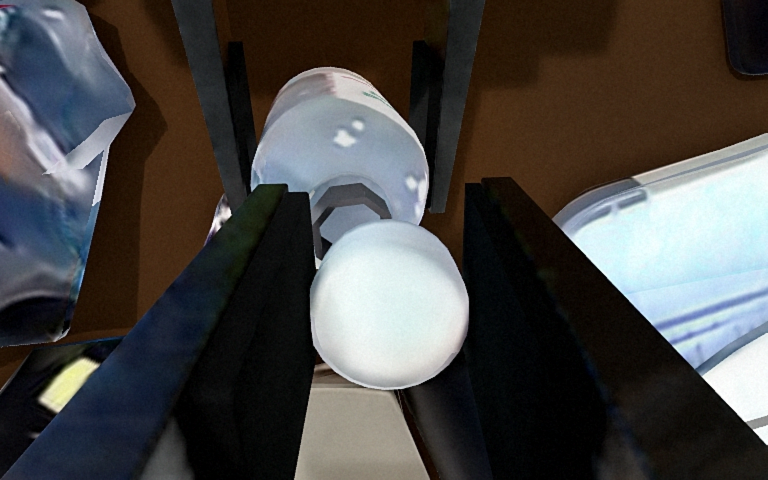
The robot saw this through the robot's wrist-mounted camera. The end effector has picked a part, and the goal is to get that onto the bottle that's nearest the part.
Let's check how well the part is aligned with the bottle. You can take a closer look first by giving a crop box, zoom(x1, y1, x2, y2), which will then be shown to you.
zoom(240, 70, 560, 390)
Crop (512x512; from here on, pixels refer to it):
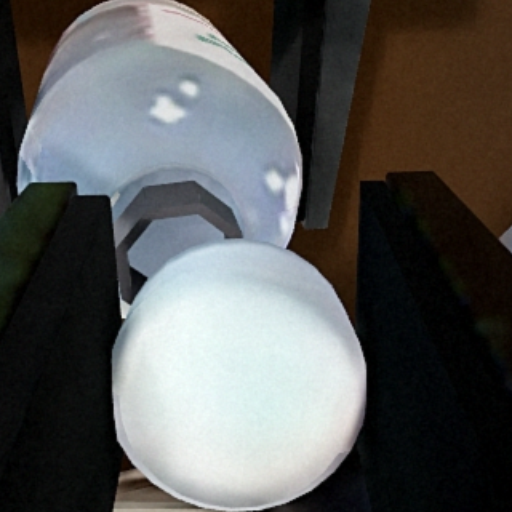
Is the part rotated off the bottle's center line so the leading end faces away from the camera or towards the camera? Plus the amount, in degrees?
Away, 13 degrees
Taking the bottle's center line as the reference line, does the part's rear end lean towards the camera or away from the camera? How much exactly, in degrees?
Towards, 13 degrees
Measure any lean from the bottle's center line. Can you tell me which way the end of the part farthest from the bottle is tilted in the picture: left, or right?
Left
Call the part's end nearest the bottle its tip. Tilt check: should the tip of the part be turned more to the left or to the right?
left
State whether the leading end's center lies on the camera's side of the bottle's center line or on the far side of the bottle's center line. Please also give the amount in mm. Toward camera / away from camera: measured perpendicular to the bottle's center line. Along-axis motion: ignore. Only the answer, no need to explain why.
Camera's side, 1.9 mm
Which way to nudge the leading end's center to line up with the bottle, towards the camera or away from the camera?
Away
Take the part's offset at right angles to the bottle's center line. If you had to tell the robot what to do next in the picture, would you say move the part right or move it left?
I'd say move it left.
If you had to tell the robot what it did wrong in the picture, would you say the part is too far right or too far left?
I'd say it's too far right.
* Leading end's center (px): (236, 350)
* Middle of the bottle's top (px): (181, 267)
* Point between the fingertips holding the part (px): (234, 306)
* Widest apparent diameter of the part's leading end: 228 px
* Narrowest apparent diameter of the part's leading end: 216 px
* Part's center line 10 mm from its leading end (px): (236, 388)
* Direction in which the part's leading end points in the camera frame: [0.01, -0.23, 0.97]
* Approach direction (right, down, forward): [-0.14, -0.40, 0.90]
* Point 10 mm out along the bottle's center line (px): (190, 302)
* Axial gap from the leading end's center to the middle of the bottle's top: 26.5 mm
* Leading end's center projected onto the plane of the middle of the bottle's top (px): (204, 247)
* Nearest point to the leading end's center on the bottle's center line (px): (207, 376)
